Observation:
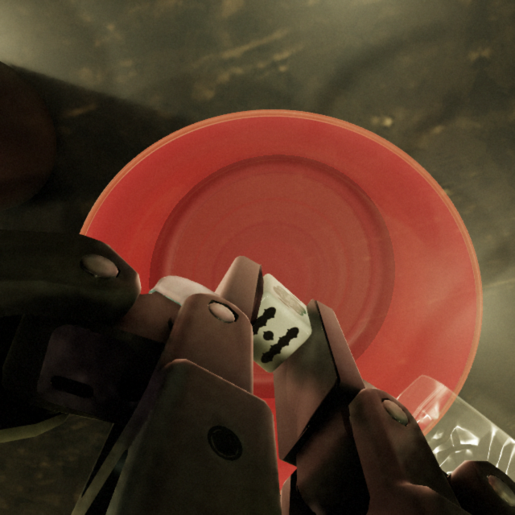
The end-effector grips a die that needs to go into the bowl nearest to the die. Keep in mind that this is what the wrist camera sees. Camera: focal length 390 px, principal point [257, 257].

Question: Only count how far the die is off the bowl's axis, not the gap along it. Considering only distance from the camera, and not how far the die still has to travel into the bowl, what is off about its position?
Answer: It is too close to the camera

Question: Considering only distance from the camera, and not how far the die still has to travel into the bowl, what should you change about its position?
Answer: Move it farther from the camera

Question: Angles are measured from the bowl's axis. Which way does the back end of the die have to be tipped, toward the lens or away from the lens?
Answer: Toward the lens

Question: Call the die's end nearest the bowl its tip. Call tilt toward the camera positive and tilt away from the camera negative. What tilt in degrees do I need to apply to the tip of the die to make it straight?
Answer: -2°

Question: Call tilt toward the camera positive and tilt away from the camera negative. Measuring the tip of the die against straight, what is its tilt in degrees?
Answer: +2°

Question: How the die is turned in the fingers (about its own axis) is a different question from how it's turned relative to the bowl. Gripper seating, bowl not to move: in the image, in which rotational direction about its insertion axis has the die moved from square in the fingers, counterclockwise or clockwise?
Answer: Clockwise

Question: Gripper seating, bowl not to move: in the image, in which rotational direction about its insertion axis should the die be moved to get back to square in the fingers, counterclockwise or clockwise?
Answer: Counterclockwise

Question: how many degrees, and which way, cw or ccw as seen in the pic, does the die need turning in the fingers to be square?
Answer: 11° ccw
